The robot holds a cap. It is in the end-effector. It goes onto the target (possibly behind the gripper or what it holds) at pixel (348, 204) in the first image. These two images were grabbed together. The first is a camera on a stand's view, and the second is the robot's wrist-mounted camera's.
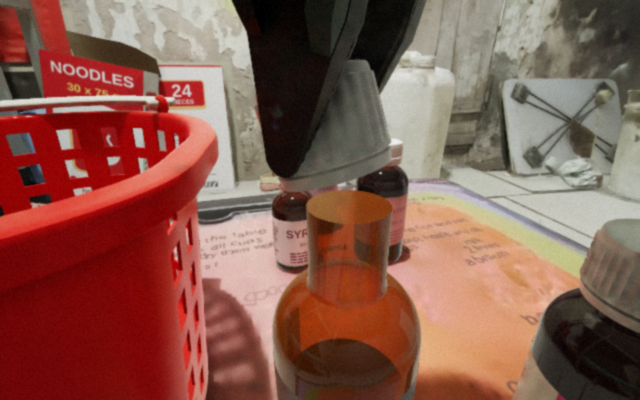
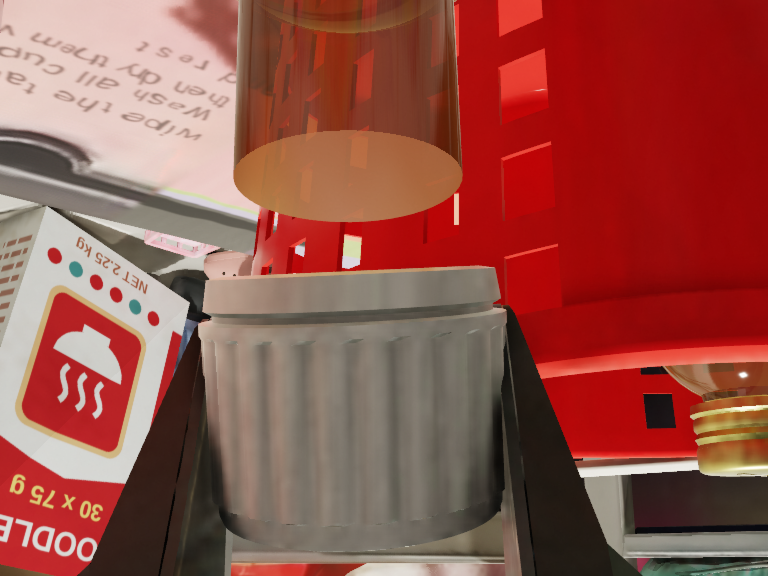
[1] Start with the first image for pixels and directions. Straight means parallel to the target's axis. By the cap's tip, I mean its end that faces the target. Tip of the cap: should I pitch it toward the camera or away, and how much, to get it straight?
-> Away, 7°
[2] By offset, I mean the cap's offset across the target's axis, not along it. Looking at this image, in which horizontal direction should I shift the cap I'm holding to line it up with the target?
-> To the right.
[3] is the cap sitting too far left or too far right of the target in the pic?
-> too far left
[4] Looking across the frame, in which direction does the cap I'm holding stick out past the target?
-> To the left.
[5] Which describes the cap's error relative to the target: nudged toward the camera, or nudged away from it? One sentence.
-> It's nudged away from the camera.
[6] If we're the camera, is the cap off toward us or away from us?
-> away from us
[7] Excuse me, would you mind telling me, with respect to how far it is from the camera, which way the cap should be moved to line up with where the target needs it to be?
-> Nearer the camera
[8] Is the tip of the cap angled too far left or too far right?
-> Too far right
